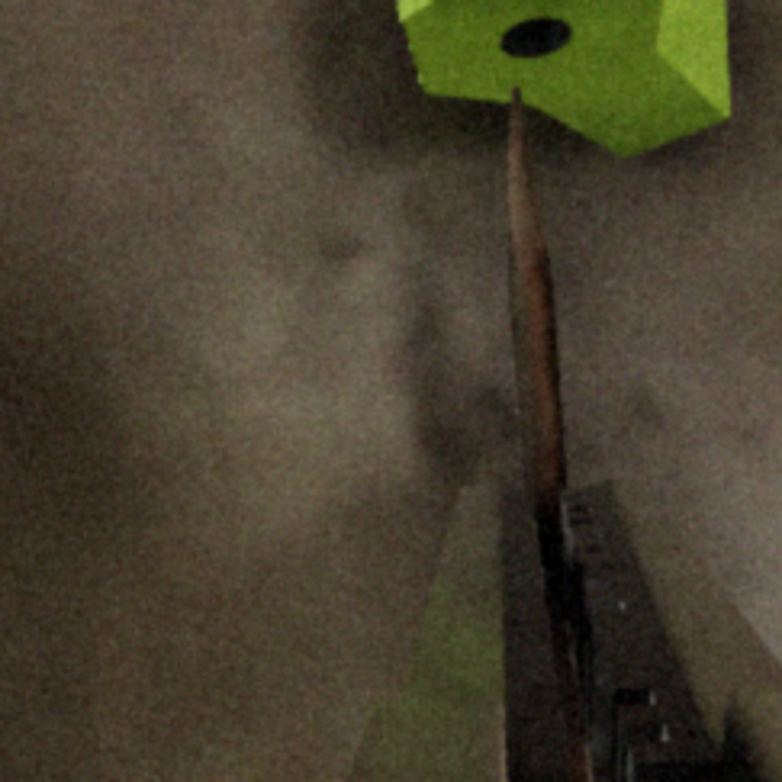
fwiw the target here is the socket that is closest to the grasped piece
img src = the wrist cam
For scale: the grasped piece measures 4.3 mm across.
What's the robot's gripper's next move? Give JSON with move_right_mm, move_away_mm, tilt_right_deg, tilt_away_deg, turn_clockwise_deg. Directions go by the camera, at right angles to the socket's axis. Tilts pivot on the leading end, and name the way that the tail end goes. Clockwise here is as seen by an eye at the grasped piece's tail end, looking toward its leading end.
{"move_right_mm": 2.2, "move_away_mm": 2.0, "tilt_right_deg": 1, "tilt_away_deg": 1, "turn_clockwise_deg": 0}
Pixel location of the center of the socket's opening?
[535, 38]
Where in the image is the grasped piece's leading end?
[515, 89]
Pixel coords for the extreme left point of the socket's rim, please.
[504, 43]
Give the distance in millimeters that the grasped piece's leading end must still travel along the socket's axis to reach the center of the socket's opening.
4.7 mm
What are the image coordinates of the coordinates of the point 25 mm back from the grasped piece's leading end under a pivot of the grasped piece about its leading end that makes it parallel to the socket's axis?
[540, 384]
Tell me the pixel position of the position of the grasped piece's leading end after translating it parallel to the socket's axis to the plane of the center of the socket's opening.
[510, 30]
